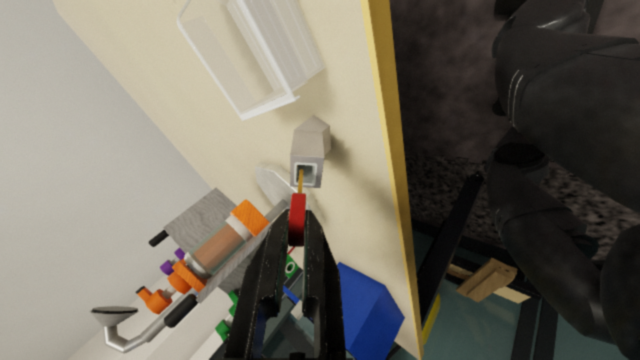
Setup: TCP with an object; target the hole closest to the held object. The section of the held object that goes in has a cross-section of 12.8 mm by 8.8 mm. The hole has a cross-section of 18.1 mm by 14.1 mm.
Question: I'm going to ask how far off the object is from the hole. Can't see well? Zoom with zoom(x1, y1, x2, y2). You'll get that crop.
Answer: zoom(260, 120, 360, 220)
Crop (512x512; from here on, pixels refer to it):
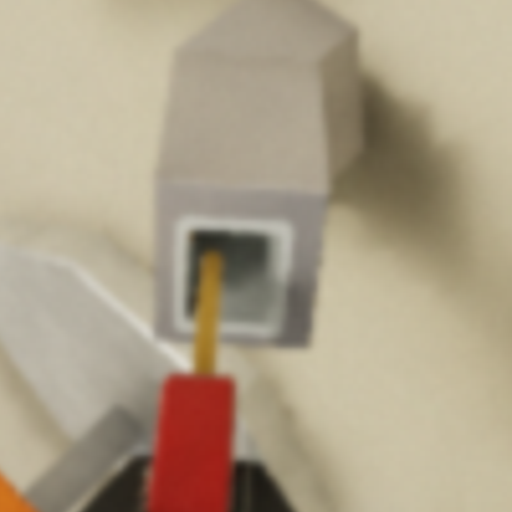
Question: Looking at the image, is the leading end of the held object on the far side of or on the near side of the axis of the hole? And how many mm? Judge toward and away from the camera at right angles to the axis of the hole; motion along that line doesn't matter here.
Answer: near side, 2.4 mm
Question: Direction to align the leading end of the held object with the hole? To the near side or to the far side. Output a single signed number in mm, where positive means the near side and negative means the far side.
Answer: -2.4
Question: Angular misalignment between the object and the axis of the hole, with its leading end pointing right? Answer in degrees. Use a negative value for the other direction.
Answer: +1
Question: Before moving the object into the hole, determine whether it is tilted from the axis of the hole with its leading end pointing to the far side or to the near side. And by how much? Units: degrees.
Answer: near side, 2°
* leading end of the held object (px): [212, 269]
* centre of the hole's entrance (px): [231, 279]
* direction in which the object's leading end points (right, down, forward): [-0.01, -0.66, 0.75]
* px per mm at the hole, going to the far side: 5.1
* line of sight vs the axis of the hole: 38°
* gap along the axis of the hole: 0.9 mm
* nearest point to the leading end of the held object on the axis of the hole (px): [231, 282]
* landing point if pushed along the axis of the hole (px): [213, 265]
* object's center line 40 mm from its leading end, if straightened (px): [200, 464]
